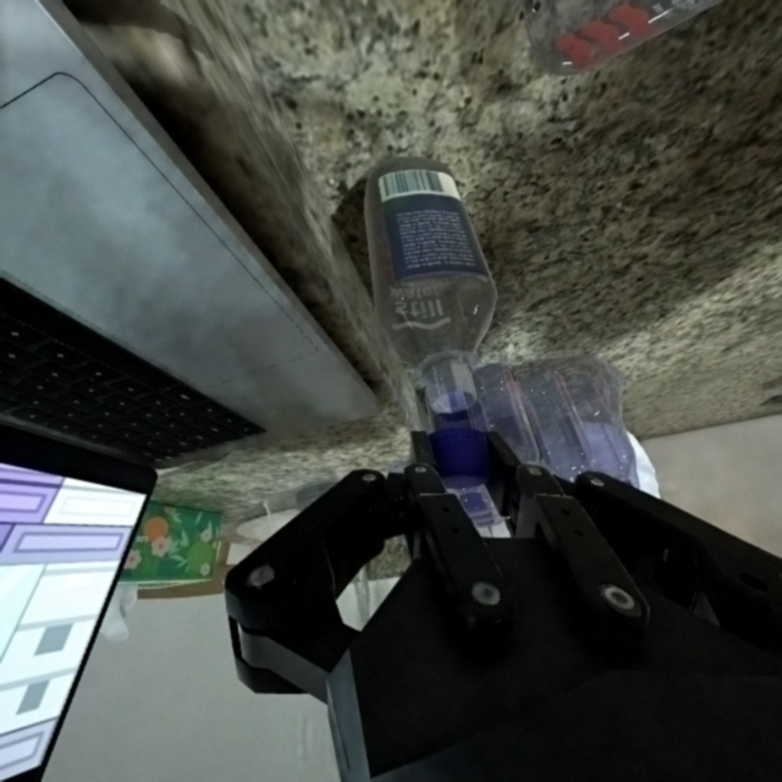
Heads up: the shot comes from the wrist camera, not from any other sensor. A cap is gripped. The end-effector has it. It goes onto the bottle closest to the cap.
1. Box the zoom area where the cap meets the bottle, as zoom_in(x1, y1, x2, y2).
zoom_in(360, 340, 520, 500)
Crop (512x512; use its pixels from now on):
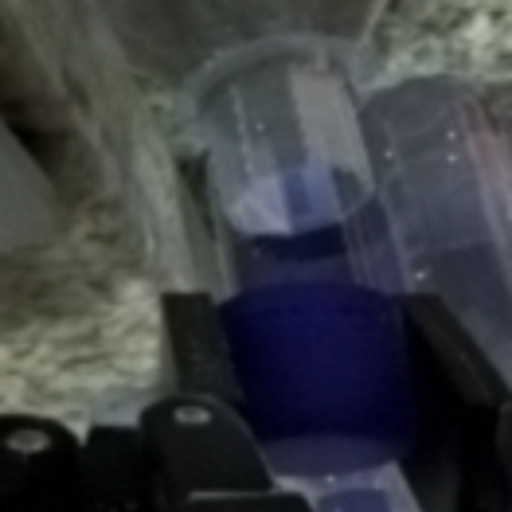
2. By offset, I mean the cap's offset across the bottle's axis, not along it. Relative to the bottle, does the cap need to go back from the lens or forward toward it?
Forward toward the lens, 5.0 mm.
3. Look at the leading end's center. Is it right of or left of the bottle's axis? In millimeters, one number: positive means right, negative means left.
-3.6
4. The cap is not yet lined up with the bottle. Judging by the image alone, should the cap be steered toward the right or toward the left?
Toward the right
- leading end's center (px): (301, 320)
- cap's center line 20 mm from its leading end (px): (313, 453)
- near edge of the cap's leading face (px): (291, 281)
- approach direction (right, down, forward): [-0.11, -0.86, 0.51]
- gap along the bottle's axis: 17.0 mm
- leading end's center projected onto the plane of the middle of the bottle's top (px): (279, 219)
